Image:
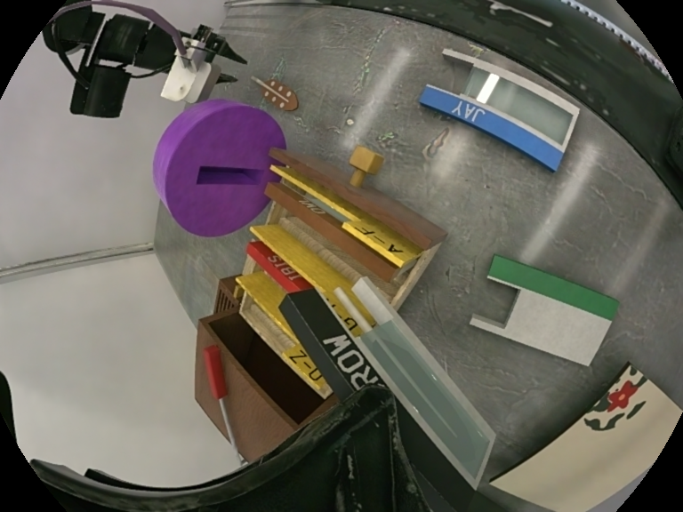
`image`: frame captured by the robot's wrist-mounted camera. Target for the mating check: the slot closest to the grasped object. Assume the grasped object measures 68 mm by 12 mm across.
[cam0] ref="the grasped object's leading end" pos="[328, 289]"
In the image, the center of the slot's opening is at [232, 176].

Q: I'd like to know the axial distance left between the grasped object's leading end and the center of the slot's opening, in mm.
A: 144.4 mm

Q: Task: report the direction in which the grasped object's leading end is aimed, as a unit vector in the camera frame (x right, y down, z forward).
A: [-0.57, -0.70, 0.42]

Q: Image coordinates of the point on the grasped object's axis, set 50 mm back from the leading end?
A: [380, 359]

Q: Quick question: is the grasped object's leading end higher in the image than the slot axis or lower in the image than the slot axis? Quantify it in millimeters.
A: lower, 21.1 mm

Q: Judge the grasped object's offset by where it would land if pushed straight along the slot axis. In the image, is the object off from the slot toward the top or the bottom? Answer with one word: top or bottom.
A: bottom

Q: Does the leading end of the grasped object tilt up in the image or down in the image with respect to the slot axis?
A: up

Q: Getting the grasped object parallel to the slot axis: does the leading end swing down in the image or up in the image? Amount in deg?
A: down, 13 degrees

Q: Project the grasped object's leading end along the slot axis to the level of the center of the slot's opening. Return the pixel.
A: [210, 188]

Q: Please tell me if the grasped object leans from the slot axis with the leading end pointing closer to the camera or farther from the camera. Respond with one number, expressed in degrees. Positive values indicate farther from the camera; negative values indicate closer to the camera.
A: 3

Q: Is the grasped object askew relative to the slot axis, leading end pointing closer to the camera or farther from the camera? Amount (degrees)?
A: farther, 3 degrees

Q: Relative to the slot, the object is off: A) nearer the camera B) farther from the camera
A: A

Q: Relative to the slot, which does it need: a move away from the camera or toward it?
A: away
